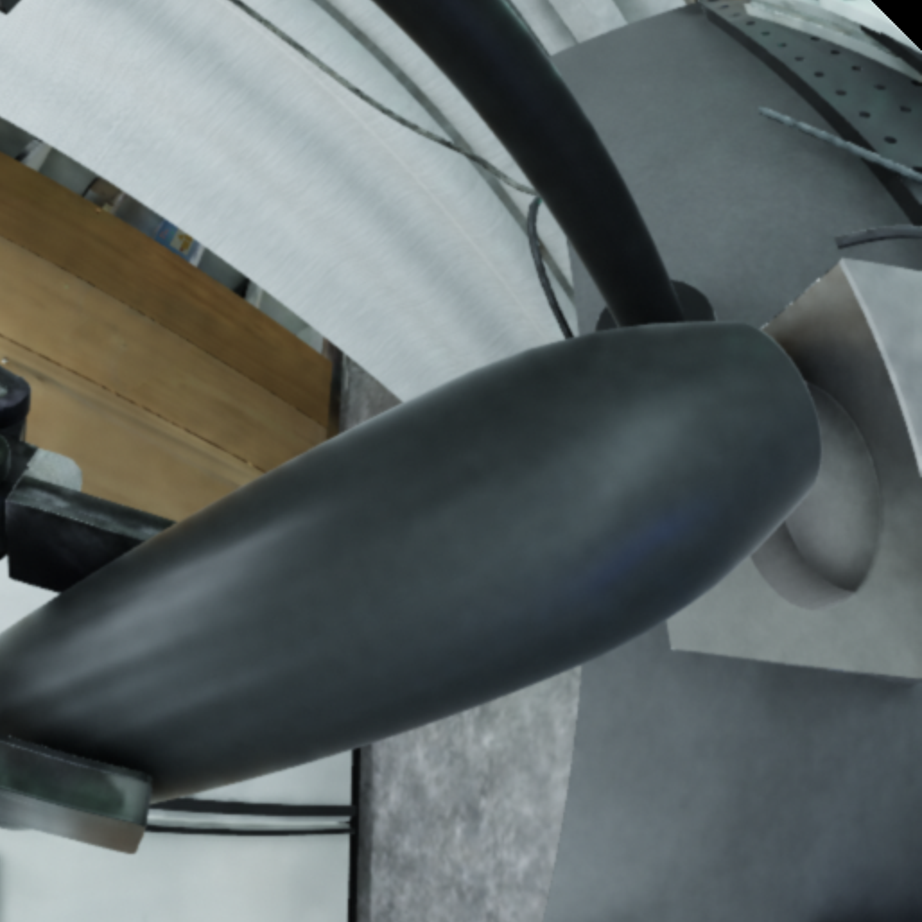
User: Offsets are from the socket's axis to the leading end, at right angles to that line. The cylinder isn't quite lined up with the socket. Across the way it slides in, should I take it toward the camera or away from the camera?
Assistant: away
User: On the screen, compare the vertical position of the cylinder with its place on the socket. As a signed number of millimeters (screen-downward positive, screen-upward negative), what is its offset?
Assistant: -12.6 mm
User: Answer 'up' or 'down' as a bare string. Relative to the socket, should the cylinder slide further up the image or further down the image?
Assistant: down
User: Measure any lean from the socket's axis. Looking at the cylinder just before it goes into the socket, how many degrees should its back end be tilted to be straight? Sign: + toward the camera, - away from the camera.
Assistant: +11°
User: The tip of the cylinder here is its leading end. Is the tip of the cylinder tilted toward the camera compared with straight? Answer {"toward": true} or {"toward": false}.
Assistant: {"toward": true}
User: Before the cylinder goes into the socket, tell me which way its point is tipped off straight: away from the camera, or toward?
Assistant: Toward
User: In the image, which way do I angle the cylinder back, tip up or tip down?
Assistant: Tip down
